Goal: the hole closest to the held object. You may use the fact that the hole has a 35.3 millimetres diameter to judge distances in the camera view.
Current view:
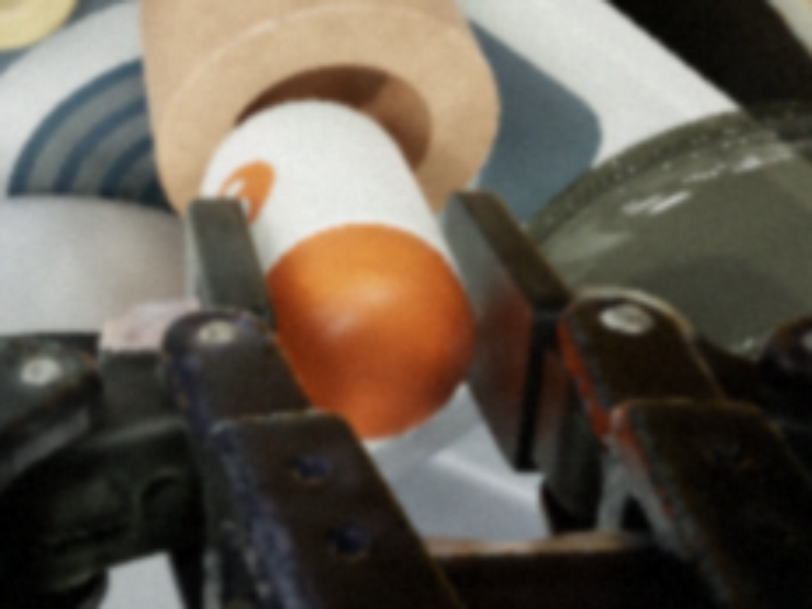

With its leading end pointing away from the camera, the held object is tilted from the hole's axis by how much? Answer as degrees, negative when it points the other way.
24

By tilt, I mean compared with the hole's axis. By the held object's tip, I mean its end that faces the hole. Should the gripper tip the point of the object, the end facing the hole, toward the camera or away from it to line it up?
Toward the camera

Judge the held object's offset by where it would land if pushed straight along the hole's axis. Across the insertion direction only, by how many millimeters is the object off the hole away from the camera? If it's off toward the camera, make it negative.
+2 mm
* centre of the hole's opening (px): (328, 146)
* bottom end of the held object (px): (303, 196)
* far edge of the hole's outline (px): (346, 214)
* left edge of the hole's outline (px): (227, 173)
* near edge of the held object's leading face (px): (273, 103)
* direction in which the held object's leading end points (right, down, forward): [-0.03, -0.33, 0.94]
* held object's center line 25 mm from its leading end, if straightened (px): (333, 313)
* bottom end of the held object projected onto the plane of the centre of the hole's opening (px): (294, 164)
